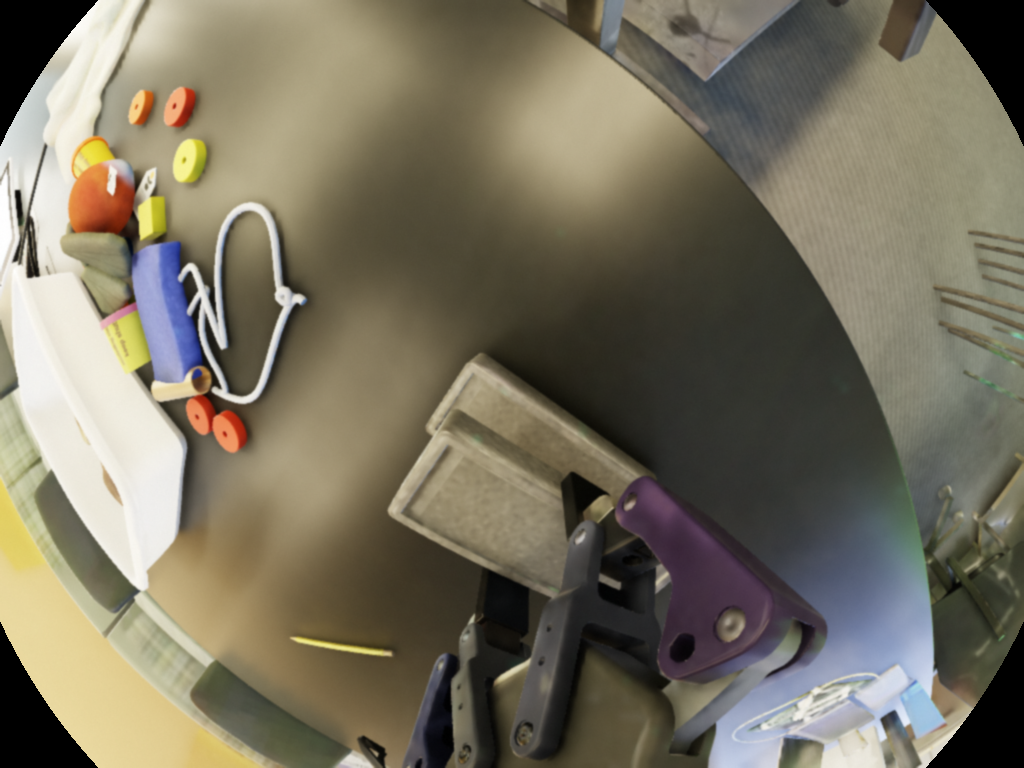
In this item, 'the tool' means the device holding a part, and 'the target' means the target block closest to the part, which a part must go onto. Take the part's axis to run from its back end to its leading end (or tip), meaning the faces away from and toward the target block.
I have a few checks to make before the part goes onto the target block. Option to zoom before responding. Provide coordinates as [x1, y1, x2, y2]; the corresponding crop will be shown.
[280, 220, 690, 630]
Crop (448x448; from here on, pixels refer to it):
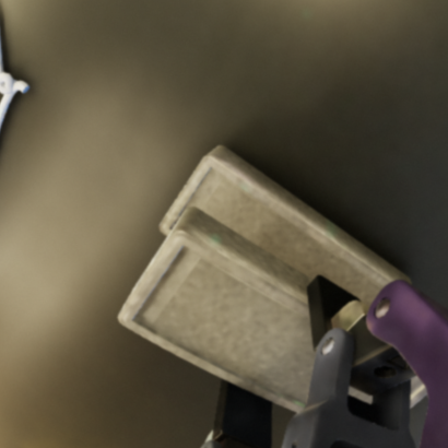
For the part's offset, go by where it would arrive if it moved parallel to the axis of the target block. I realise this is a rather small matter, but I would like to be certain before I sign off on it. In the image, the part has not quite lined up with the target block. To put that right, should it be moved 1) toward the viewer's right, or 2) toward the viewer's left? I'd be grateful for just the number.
2
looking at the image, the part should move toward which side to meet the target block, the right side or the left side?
the left side
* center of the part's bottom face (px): x=288, y=320
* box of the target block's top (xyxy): [155, 151, 423, 360]
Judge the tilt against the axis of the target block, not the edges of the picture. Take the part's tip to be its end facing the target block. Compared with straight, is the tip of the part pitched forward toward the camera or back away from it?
The tip is pitched back away from the camera.
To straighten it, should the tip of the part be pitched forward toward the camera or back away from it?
The tip should be pitched forward toward the camera.
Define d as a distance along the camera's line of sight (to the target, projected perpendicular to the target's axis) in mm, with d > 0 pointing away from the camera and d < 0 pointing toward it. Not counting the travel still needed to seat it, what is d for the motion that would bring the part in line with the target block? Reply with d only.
-9.9
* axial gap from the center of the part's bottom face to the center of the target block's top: 25.1 mm
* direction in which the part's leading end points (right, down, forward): [0.02, -0.32, 0.95]
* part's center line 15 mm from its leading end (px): x=289, y=342
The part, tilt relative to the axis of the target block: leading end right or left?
left
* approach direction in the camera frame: [0.16, -0.34, 0.93]
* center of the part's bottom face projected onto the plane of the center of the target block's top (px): x=292, y=287
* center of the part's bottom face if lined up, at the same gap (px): x=286, y=301
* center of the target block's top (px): x=291, y=270
